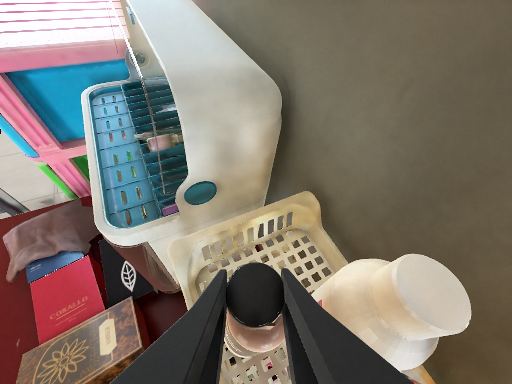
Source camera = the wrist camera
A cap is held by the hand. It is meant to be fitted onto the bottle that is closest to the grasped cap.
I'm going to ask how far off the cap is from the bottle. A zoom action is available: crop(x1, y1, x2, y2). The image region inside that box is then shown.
crop(220, 240, 340, 360)
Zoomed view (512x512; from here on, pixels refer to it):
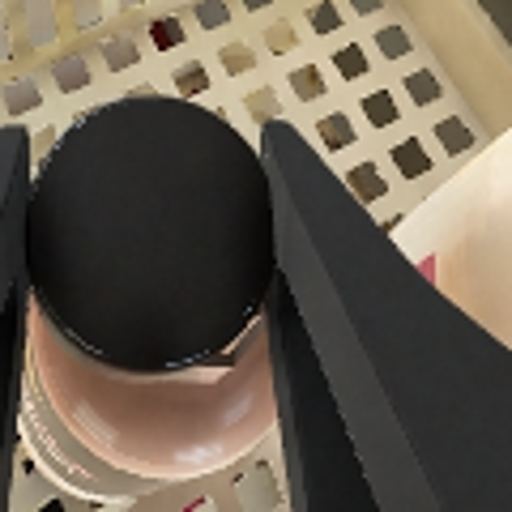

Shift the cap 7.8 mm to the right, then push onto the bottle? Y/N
No. Swing the cap's rear end 4° to the right and 4° toward the top of the picture, pivoting on its lower end. Then make that move, and guide it straight on.
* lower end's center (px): [140, 251]
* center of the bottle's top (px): [196, 273]
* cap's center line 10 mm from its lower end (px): [141, 239]
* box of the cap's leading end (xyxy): [28, 137, 251, 382]
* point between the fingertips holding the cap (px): [145, 165]
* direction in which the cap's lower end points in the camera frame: [-0.02, 0.54, 0.84]

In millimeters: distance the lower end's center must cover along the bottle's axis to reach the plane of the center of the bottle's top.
Unclear from nearly end-on: probably 0 to 13 mm. A side view would help.
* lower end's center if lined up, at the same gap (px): [205, 258]
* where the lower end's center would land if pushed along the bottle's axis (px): [135, 267]
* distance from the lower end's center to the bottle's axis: 7.8 mm
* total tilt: 6°
